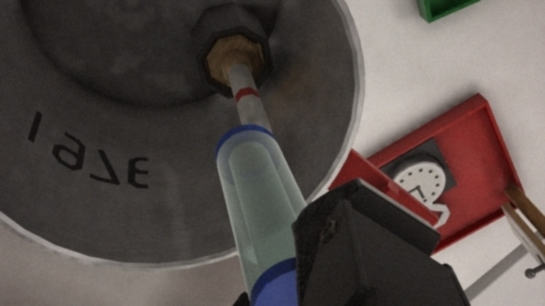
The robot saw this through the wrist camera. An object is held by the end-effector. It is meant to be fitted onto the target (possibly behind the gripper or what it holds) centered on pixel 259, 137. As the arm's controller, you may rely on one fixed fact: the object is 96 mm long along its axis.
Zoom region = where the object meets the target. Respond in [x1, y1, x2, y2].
[150, 110, 300, 260]
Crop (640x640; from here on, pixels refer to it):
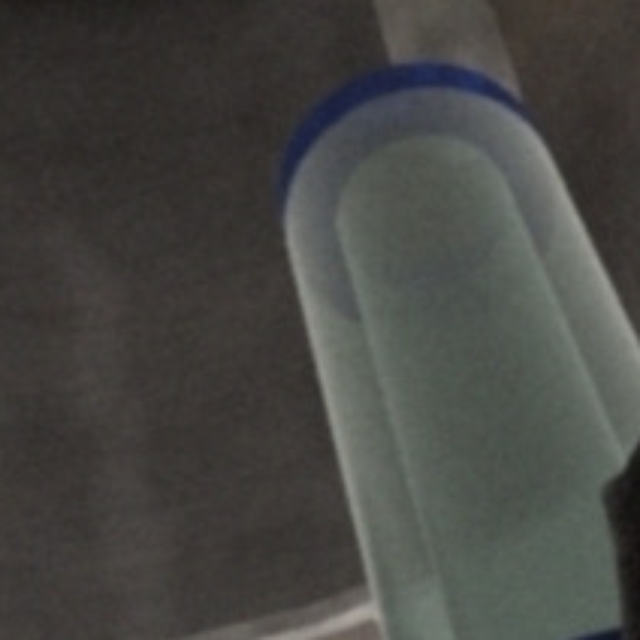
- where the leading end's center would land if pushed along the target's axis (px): [401, 139]
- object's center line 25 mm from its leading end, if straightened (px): [453, 330]
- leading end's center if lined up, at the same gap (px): [481, 163]
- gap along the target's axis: 9 mm
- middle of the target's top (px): [466, 117]
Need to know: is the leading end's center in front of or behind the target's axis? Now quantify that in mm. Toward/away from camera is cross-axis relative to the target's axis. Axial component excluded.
0 mm
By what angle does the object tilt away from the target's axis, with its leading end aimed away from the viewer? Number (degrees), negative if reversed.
+5
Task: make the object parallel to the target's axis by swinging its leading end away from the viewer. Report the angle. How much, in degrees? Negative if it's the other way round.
-5
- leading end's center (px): [413, 185]
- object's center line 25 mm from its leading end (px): [457, 308]
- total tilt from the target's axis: 6°
